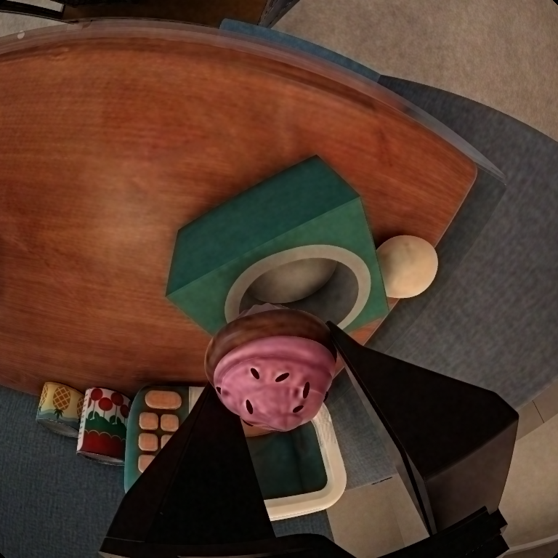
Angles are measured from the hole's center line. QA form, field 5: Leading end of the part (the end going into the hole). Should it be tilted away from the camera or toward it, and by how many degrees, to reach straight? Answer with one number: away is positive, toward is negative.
-11°

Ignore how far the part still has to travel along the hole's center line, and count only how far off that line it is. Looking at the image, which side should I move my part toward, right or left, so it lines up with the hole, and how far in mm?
Right, 18.7 mm

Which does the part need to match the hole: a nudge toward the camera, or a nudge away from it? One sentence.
It needs a nudge toward the camera.

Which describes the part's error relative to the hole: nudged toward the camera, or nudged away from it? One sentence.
It's nudged away from the camera.
